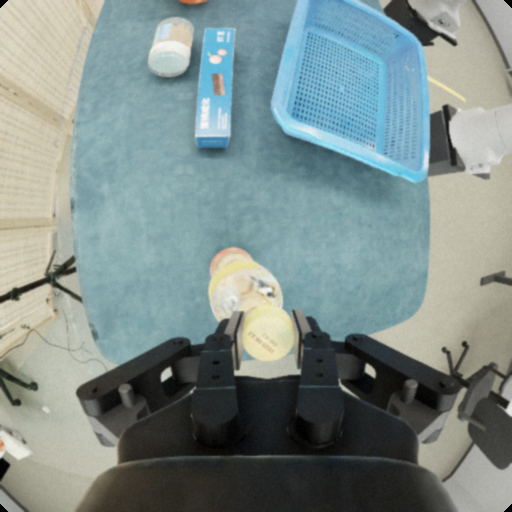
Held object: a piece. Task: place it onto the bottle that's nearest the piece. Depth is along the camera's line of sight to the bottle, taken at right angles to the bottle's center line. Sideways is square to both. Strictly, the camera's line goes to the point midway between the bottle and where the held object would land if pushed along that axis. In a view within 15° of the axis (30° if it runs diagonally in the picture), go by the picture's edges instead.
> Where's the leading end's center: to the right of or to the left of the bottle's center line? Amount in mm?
right, 5.0 mm
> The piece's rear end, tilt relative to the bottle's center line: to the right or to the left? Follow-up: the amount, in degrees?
left, 11.7°
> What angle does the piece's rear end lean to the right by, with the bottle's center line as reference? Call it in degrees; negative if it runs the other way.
-11.7
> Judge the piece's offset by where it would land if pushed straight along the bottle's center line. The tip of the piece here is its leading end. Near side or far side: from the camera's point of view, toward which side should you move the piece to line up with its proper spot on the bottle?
Far side
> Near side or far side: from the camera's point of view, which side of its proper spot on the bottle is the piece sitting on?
Near side
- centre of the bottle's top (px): [256, 320]
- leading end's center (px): [268, 327]
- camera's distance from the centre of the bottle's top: 18.0 cm
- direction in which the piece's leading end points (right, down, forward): [0.04, -0.15, 0.99]
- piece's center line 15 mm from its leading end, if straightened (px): [273, 338]
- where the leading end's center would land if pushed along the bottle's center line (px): [260, 313]
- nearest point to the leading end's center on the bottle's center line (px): [263, 335]
